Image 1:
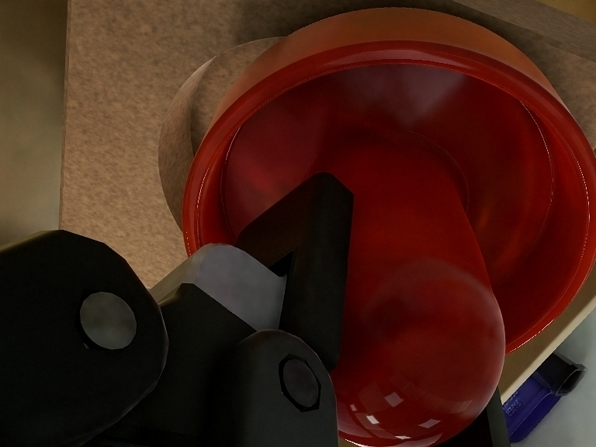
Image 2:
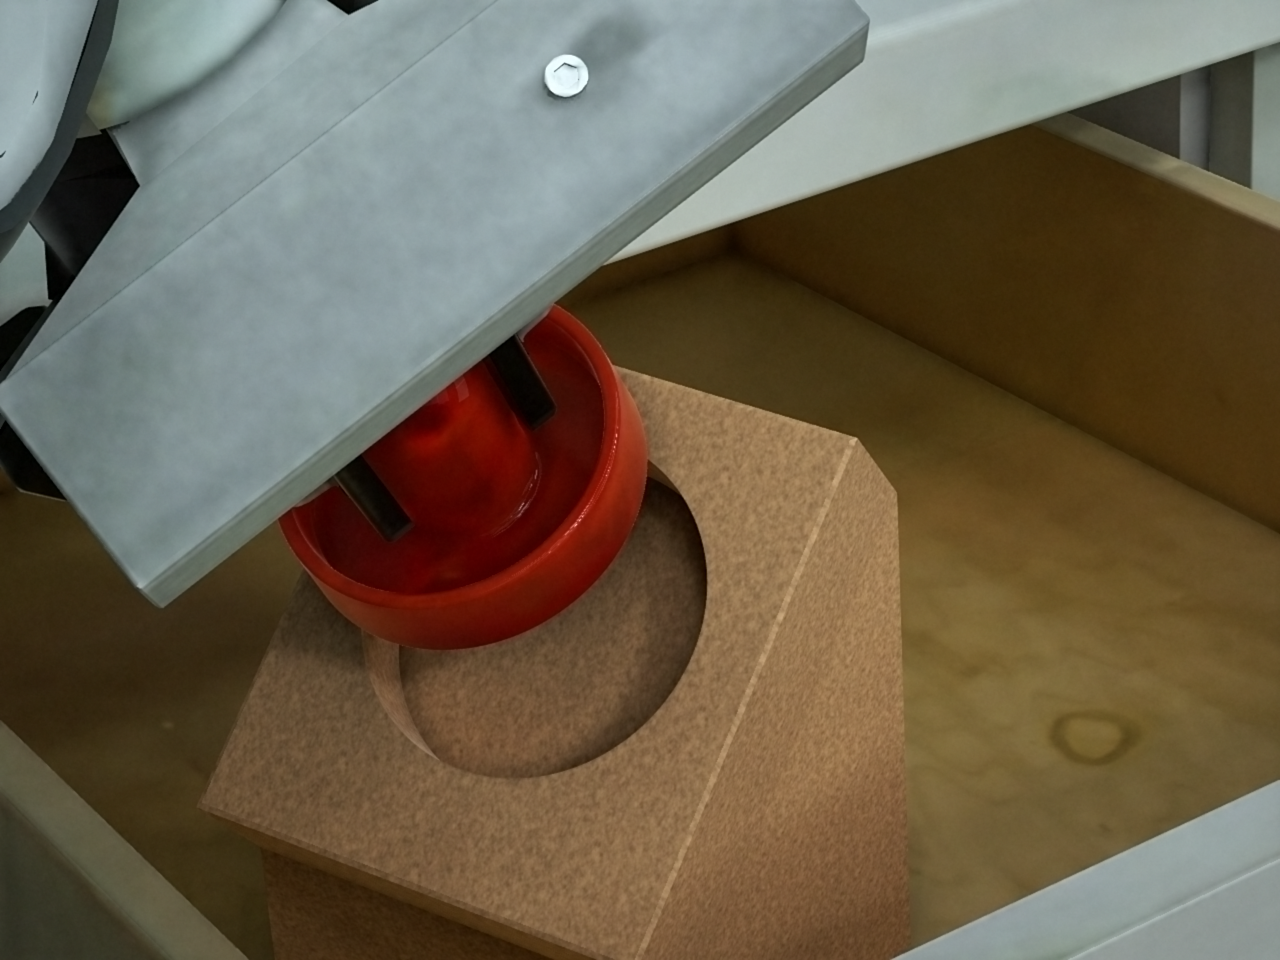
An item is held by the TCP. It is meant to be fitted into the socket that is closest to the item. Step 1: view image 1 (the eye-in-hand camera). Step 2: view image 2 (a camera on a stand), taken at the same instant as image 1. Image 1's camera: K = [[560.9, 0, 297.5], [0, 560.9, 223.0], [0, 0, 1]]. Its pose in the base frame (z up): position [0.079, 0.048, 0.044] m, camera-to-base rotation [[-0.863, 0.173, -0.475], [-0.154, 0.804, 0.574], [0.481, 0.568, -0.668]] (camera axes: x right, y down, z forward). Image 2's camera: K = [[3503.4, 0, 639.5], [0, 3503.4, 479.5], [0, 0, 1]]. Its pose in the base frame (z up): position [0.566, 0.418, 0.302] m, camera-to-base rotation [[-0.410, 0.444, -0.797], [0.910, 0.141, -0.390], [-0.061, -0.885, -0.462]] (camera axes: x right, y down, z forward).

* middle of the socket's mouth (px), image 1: (302, 193)
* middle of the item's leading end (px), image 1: (380, 191)
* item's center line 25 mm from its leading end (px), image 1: (384, 266)
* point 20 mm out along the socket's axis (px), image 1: (281, 239)
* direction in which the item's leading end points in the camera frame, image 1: [0.09, -0.57, 0.82]
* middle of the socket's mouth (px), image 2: (531, 600)
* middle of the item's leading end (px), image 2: (474, 489)
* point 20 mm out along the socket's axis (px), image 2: (497, 569)
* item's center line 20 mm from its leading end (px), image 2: (442, 442)
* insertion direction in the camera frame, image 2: [0.31, 0.35, 0.88]
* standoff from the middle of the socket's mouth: 13 mm
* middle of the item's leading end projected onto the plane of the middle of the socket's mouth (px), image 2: (496, 510)
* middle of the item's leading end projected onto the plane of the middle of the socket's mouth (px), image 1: (387, 164)
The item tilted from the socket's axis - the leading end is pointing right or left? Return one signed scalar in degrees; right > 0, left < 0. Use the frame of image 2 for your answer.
-2
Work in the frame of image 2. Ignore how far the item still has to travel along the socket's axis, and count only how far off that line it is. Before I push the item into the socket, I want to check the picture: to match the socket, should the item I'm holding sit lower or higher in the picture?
lower
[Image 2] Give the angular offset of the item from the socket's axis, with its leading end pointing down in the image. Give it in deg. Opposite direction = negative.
8
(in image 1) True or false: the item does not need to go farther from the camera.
False
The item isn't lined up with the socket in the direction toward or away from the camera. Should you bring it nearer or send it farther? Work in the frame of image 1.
Farther
